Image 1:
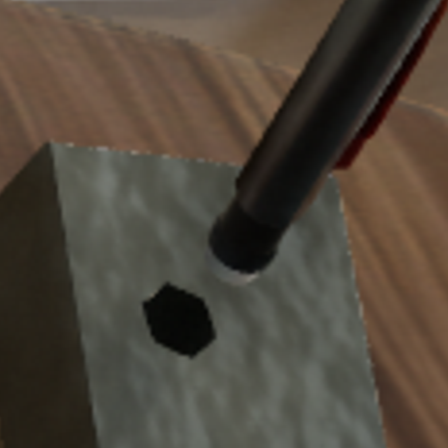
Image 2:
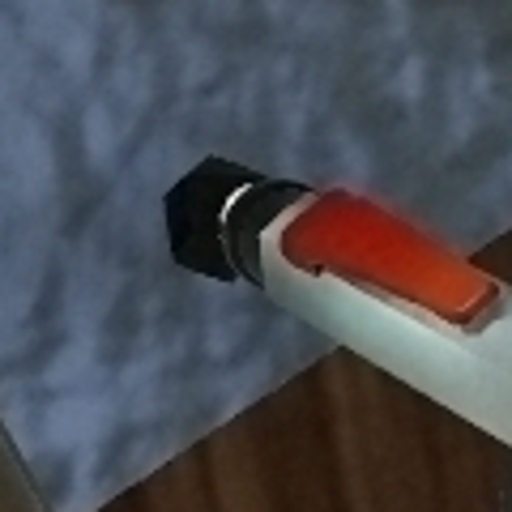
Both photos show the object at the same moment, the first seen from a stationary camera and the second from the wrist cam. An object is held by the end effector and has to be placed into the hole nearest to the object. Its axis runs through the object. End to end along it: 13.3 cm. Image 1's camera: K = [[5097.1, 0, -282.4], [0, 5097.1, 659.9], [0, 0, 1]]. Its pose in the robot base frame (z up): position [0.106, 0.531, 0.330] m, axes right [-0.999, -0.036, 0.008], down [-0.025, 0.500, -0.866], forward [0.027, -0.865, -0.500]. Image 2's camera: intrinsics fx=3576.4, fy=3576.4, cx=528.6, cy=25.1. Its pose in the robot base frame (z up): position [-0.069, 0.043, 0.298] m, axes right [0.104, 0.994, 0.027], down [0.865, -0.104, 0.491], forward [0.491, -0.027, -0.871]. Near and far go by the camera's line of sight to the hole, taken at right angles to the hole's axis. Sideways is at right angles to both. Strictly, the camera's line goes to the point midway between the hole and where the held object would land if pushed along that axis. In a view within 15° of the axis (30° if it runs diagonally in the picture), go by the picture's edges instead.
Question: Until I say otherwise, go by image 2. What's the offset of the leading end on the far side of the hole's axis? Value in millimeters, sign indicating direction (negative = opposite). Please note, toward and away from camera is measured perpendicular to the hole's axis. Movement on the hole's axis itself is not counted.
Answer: -1.6
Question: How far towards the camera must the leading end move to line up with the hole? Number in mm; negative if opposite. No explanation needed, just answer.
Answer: -1.6
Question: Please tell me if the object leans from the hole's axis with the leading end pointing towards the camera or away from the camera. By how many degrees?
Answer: Away, 5°
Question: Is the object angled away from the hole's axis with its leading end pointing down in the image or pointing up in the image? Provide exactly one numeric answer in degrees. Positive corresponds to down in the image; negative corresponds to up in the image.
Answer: -9
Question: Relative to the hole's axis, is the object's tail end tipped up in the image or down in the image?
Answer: Down
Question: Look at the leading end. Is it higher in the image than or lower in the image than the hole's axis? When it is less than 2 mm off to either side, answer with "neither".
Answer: neither
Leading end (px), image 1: [229, 264]
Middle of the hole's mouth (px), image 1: [179, 320]
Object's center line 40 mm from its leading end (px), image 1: [372, 32]
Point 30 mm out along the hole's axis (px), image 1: [308, 191]
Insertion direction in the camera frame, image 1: [-0.39, 0.41, 0.82]
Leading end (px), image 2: [260, 224]
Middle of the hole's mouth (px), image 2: [220, 219]
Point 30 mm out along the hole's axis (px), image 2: [400, 231]
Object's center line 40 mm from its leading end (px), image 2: [468, 339]
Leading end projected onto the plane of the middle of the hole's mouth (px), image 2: [199, 220]
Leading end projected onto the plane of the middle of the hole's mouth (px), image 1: [183, 310]
